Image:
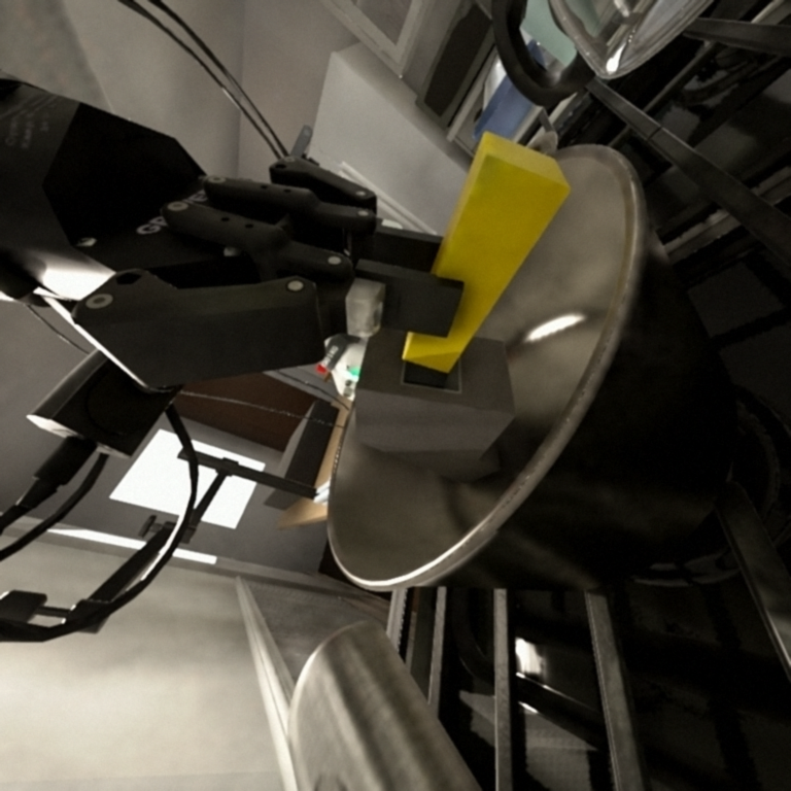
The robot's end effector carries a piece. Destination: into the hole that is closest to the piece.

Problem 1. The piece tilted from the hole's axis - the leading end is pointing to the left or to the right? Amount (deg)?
Left, 9 deg
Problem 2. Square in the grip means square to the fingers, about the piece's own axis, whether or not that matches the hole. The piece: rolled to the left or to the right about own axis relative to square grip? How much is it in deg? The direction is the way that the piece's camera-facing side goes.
Right, 1 deg
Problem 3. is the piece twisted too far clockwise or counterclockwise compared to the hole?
clockwise
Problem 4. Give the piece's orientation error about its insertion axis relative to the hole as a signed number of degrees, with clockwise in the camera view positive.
3°
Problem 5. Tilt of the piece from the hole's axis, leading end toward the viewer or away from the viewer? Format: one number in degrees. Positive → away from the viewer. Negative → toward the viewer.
1
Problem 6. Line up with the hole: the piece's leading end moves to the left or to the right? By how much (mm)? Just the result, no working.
Right, 4.6 mm
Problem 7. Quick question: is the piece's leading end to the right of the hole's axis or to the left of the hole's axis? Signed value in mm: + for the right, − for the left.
-4.6
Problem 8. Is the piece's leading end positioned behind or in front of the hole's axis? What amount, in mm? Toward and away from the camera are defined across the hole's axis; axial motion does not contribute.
Behind, 3.4 mm
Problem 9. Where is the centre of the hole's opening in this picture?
(432, 365)
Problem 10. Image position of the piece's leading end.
(428, 348)
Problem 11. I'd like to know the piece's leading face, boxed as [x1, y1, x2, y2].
[402, 325, 451, 373]
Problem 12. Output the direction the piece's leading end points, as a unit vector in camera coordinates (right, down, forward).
[-0.24, 0.53, 0.81]
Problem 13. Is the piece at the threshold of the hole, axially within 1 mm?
No
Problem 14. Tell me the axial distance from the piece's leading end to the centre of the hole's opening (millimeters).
7.7 mm
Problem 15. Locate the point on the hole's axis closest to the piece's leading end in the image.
(435, 355)
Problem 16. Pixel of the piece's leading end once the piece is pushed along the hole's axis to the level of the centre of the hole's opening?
(425, 358)
